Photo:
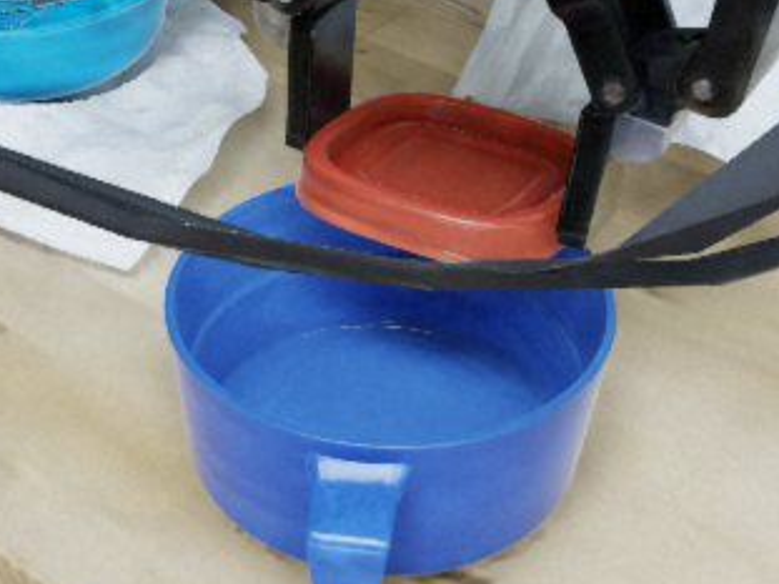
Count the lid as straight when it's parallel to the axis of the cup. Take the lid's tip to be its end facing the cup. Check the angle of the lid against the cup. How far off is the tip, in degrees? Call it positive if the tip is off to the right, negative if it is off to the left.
-5°
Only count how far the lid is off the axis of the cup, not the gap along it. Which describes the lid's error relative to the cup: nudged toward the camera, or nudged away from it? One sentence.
It's nudged away from the camera.
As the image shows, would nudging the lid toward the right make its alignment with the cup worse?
Yes
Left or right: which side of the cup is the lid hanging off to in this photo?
right
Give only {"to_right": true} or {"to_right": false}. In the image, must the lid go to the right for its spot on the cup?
{"to_right": false}
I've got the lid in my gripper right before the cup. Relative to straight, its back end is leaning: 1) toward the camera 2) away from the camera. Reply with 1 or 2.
2
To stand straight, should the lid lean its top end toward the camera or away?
toward
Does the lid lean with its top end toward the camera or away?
away
